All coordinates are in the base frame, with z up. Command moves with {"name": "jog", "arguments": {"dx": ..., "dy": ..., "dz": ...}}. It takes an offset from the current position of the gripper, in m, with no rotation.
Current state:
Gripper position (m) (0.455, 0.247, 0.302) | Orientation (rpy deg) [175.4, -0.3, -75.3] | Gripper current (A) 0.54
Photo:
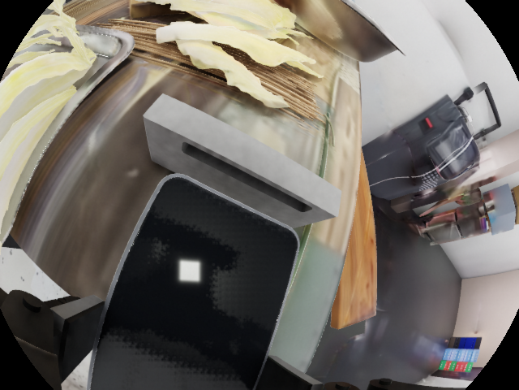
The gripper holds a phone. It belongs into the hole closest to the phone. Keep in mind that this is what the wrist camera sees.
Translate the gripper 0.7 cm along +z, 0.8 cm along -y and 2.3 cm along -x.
{"name": "jog", "arguments": {"dx": -0.023, "dy": -0.008, "dz": 0.007}}
